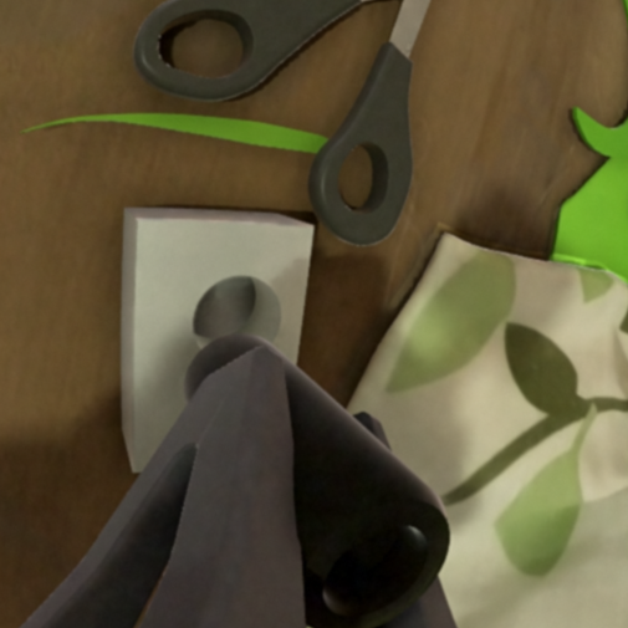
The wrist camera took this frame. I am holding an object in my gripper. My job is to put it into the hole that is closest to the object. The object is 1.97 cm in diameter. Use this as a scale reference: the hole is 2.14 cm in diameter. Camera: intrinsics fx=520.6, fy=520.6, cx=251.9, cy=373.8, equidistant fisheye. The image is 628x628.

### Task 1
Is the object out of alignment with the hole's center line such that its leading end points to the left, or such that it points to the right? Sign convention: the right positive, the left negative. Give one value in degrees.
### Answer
2
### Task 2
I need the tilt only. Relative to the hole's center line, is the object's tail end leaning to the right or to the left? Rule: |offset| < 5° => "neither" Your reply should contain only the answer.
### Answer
neither
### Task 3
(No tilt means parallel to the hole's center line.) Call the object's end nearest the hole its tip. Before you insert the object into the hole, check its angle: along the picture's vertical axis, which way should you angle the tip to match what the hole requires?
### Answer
Up
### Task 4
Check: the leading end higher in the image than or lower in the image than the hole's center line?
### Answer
lower
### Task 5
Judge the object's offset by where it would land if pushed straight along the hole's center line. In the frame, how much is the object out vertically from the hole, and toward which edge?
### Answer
3 mm, toward the bottom edge
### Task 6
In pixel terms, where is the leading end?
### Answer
(233, 381)
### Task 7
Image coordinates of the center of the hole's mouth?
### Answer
(238, 320)
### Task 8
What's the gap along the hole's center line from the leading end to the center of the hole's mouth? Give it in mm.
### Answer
24 mm
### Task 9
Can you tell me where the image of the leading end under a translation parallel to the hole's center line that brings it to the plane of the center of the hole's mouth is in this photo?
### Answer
(201, 337)
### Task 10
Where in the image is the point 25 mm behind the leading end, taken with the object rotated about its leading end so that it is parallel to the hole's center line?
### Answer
(285, 451)
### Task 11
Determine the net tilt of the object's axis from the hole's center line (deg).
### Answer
4
